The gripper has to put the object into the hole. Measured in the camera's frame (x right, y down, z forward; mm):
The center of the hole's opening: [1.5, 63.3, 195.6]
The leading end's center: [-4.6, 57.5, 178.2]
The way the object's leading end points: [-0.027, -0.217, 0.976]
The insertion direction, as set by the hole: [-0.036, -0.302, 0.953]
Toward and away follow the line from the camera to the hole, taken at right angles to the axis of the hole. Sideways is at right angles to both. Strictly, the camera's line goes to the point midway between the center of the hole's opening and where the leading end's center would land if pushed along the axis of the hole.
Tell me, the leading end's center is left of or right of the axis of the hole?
Left
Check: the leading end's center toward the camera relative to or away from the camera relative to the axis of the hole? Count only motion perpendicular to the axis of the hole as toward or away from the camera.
Toward
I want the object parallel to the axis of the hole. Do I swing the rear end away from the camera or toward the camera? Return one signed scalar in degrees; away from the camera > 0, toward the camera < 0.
5
